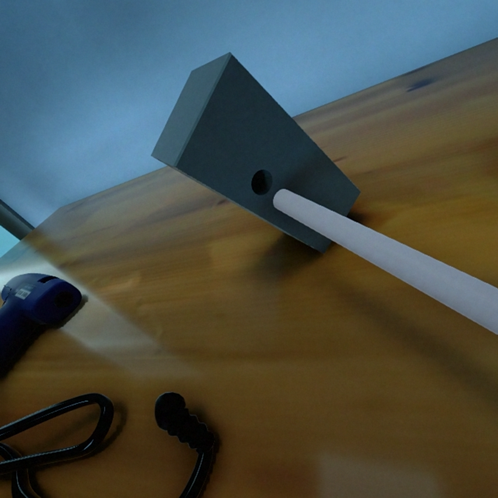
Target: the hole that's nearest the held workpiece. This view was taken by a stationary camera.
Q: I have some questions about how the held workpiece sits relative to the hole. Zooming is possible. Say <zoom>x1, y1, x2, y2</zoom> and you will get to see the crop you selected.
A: <zoom>230, 150, 340, 260</zoom>
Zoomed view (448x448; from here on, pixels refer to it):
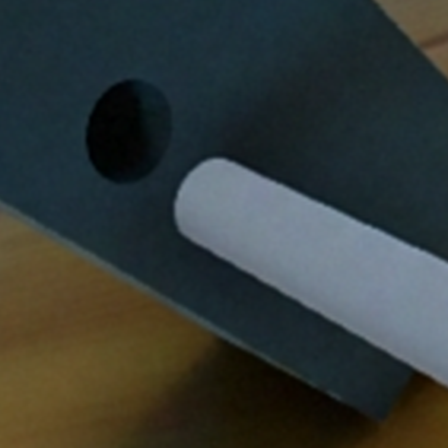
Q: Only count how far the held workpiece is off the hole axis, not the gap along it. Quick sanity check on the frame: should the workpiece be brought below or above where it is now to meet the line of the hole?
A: Above
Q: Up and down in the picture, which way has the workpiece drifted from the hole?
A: Down
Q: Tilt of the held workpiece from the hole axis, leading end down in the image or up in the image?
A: up
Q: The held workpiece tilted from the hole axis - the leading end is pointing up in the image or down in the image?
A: up
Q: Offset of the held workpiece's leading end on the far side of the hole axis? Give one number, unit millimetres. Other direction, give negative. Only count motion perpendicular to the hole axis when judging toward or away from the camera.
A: +5.7
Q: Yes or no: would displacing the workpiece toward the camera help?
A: Yes
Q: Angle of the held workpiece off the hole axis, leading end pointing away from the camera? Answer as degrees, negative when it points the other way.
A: -4.6
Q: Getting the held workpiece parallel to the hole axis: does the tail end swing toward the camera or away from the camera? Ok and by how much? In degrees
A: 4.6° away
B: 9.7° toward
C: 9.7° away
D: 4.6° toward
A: D
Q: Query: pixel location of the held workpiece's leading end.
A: (205,198)
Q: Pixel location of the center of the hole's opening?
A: (130,132)
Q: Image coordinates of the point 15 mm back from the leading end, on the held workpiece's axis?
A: (330,263)
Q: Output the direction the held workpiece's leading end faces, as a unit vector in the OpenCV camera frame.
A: [-0.54, -0.47, 0.70]
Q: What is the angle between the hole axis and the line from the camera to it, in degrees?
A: 35.4°
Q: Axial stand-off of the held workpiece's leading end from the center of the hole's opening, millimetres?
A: 5.7 mm
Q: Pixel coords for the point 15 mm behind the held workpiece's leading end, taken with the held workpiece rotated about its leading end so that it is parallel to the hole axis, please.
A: (327,244)
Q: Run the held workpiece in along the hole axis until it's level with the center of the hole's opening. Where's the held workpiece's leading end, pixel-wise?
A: (166,183)
